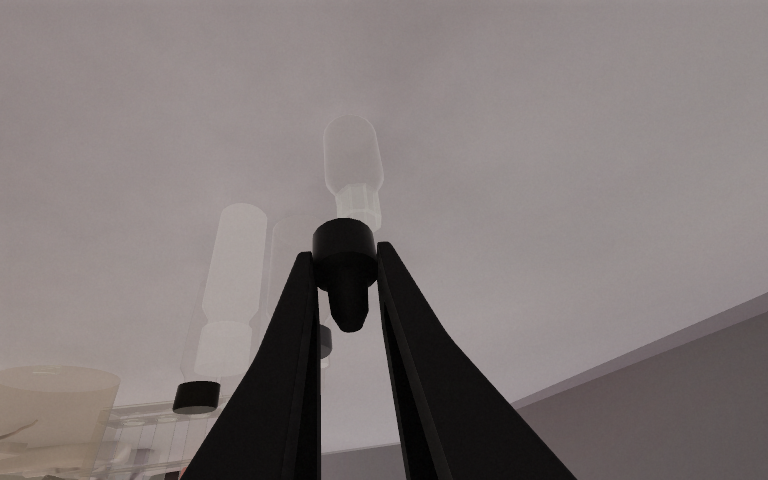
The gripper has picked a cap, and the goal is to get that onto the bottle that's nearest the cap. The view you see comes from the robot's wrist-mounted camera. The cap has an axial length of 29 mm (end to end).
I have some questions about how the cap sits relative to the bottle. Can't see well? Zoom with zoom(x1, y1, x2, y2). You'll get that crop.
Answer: zoom(250, 150, 440, 340)
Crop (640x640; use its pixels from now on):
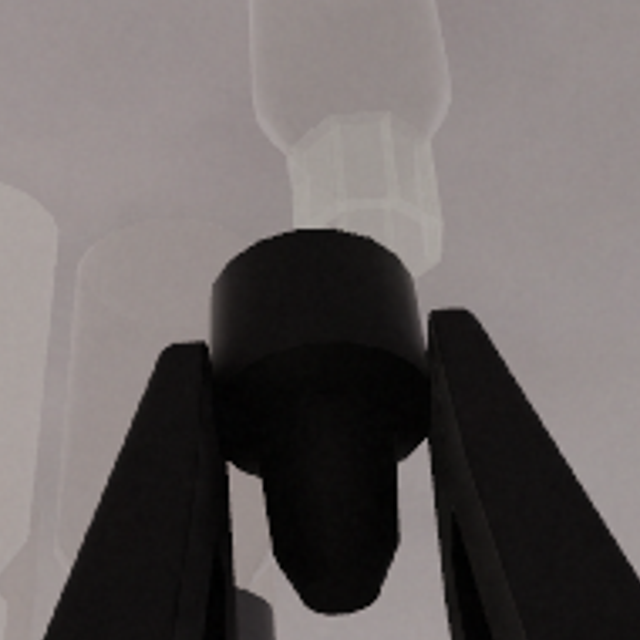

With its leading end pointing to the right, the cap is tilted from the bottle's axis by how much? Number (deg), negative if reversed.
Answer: 0

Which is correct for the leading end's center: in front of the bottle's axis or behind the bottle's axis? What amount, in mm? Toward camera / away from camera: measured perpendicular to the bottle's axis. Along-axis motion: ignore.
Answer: Behind, 2 mm

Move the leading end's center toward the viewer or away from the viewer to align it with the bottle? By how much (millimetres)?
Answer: Toward, 2 mm

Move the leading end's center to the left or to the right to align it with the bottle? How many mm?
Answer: Right, 5 mm

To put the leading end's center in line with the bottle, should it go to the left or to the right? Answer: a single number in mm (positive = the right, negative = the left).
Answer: 5

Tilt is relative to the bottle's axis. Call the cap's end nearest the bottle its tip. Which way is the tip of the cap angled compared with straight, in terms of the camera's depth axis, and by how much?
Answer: Away from the camera, 9°

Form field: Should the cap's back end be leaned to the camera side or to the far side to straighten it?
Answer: The back end should be leaned 9° to the far side.
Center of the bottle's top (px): (368, 248)
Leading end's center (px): (313, 305)
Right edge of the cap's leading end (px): (416, 295)
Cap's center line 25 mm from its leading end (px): (332, 545)
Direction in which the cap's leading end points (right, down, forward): [-0.14, -0.70, 0.70]
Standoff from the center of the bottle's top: 4 mm
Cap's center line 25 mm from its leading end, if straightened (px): (333, 569)
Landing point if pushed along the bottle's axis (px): (311, 267)
